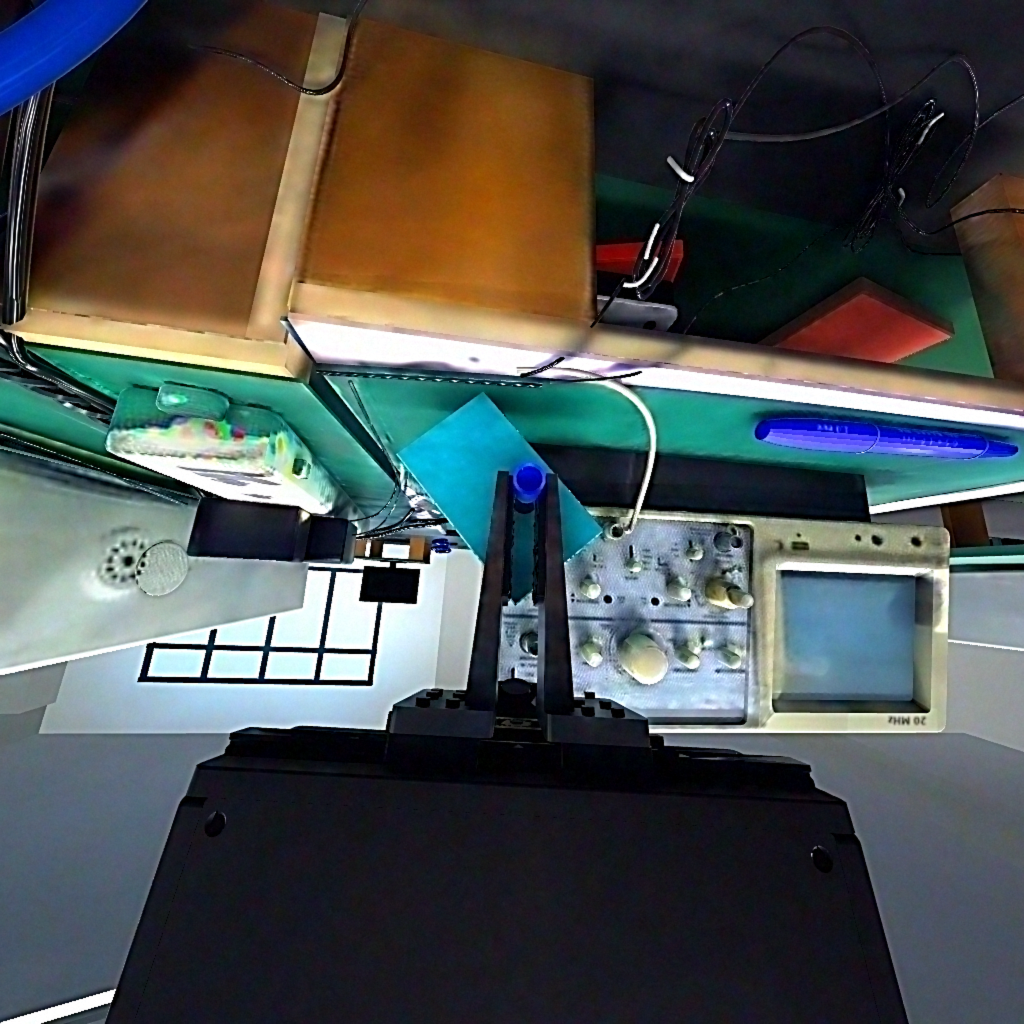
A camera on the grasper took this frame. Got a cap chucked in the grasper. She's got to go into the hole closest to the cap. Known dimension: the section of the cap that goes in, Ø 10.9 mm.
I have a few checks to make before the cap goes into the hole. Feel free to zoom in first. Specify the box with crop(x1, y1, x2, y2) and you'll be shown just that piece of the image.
crop(470, 440, 570, 540)
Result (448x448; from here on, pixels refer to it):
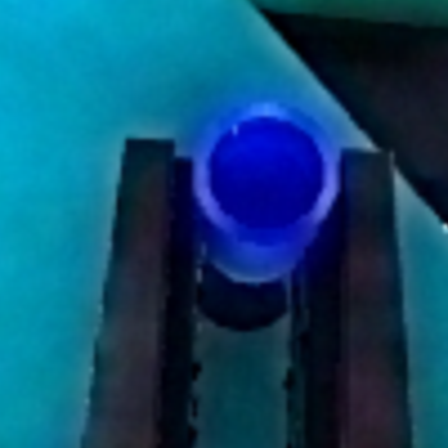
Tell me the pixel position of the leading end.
[252, 237]
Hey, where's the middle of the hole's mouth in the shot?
[243, 273]
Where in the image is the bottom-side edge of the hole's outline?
[243, 332]
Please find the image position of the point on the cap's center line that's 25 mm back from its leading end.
[265, 176]
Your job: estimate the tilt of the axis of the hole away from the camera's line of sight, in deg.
13°
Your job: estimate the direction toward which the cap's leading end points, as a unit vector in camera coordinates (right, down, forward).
[0.01, 0.13, 0.99]
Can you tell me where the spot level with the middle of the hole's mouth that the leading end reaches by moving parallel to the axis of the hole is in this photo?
[243, 274]
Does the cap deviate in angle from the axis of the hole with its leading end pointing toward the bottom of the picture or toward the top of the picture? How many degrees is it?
up, 4°
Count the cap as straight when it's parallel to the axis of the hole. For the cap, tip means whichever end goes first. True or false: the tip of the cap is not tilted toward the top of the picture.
False
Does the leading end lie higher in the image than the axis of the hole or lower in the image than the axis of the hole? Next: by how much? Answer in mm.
lower, 0.1 mm
